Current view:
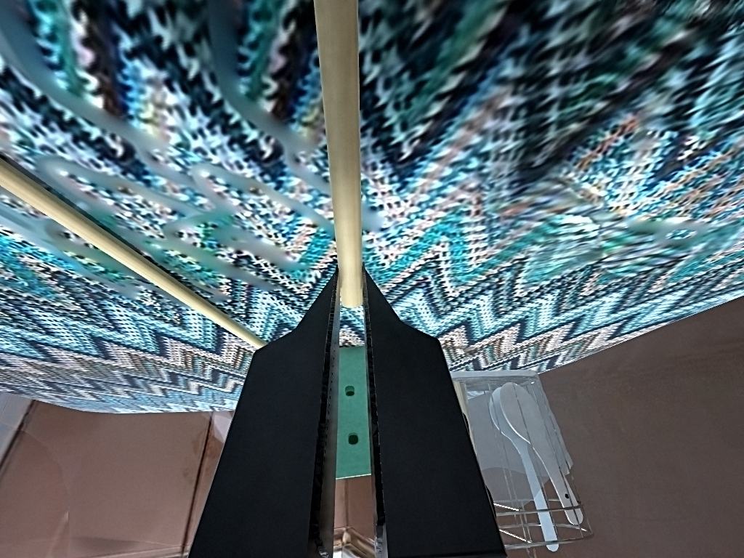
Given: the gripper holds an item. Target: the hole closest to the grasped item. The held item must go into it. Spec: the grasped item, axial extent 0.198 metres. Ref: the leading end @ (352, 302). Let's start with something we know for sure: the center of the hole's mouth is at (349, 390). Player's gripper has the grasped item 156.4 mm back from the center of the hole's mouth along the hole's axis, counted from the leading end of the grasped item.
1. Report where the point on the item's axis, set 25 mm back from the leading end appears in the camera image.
(348, 228)

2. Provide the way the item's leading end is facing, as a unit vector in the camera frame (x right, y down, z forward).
[-0.01, 0.74, 0.67]

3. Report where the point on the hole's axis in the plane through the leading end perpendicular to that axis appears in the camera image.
(340, 283)

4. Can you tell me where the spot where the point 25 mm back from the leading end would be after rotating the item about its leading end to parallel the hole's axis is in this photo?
(350, 249)

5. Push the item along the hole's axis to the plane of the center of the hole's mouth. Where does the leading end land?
(354, 399)

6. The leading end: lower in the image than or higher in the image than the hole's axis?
lower

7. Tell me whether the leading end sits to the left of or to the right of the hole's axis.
right

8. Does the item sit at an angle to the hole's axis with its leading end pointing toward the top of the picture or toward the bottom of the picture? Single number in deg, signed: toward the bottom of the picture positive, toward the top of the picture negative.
16

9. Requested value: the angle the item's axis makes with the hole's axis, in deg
16
